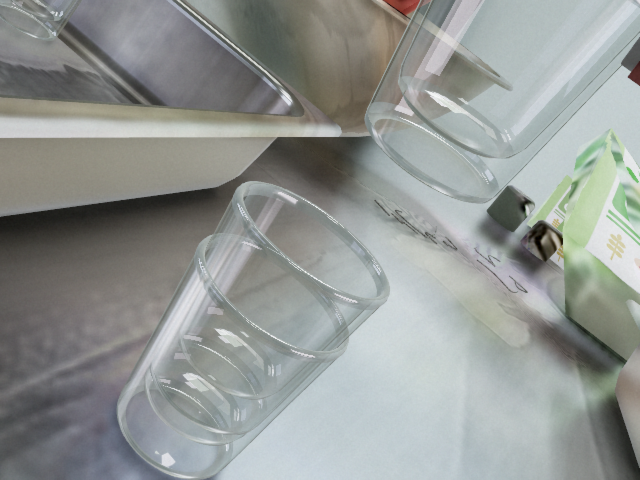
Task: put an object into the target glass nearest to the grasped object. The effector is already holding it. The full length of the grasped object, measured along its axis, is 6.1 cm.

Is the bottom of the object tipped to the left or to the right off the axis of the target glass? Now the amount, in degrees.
3 deg right
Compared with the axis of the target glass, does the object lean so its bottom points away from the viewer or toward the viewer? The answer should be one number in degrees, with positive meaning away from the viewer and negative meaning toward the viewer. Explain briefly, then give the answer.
If it were straight, the object would be seen about 81° from end-on
It's seen about 71° from end-on
Its upper end leans 81 - 71 = 10° toward the viewer, so its bottom points away from the viewer
Final answer: +10
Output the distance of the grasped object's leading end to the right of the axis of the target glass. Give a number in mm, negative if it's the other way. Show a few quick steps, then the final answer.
Bottom at (427, 157), target glass at (316, 238)
Gap along the axis ≈ 36.4 mm
Pushed straight in, it lands at (347, 260)
Its miss has a component of 37.7 px to the right
Scale that way ≈ 3.58 px/mm
Offset = 37.7 / 3.58 = 10.5 mm
Final answer: +10.5
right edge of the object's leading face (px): (490, 199)
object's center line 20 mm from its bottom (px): (471, 93)
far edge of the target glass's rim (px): (333, 219)
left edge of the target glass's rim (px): (248, 186)
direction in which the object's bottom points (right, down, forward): [-0.47, 0.74, 0.48]
